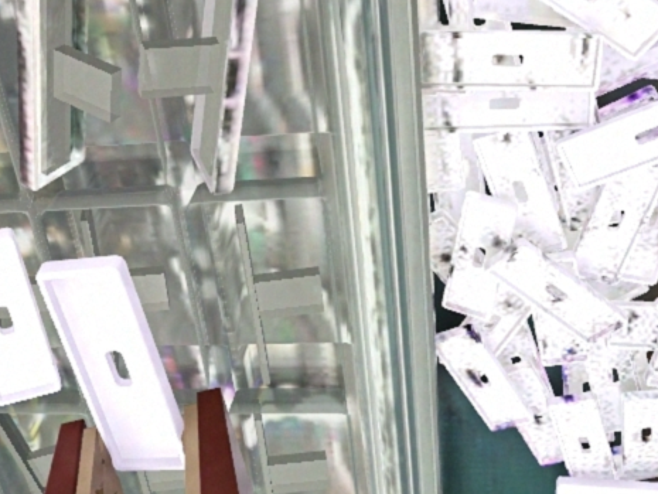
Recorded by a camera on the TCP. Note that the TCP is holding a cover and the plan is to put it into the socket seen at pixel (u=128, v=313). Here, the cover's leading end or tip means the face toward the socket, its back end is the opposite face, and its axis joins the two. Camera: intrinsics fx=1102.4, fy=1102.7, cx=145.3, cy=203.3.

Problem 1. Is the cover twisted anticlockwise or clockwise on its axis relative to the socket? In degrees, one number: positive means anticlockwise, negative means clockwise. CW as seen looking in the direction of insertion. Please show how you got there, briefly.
Across its leading end, its midline runs from x=82, y=363 to x=162, y=359
Matched to the socket, that would run from x=81, y=359 to x=163, y=363
So it's rolled about 6° anticlockwise
Final answer: 6

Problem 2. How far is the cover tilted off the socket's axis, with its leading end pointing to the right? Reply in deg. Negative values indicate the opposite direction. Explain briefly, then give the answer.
Leading end at x=122, y=361
10 mm back along its center line: x=101, y=411
If it were straight, that would be at x=107, y=413
The difference has a component of 6.0 px to the left
At about 7.63 px/mm, that's 6.0 / 7.63 = 0.8 mm
Its back end leans asin(0.8 / 10) = 5° that way, so its leading end points to the right
Final answer: 5

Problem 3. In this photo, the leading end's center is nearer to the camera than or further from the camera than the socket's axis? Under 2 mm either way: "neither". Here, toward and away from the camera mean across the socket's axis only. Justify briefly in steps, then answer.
Leading end at x=122, y=361, socket at x=128, y=313
Gap along the axis ≈ 23.2 mm
Pushed straight in, it lands at x=151, y=259
Its miss has a component of 58.2 px nearer to the camera
Scale that way ≈ 4.8 px/mm
Offset = 58.2 / 4.8 = 12.1 mm
Final answer: nearer

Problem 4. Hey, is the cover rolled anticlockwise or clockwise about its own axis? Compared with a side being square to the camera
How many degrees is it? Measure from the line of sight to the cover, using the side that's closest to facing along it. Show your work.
Across its leading end, its midline runs from x=82, y=363 to x=162, y=359
Square to the camera, that would run from x=82, y=344 to x=162, y=378
So it's rolled about 34° anticlockwise
Final answer: 34° anticlockwise
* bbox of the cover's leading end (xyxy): [40, 252, 196, 456]
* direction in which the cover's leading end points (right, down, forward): [0.25, -0.55, 0.80]
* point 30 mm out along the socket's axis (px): x=87, y=452
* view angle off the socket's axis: 42°
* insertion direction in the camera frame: [0.18, -0.57, 0.80]
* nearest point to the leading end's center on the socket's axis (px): x=97, y=417
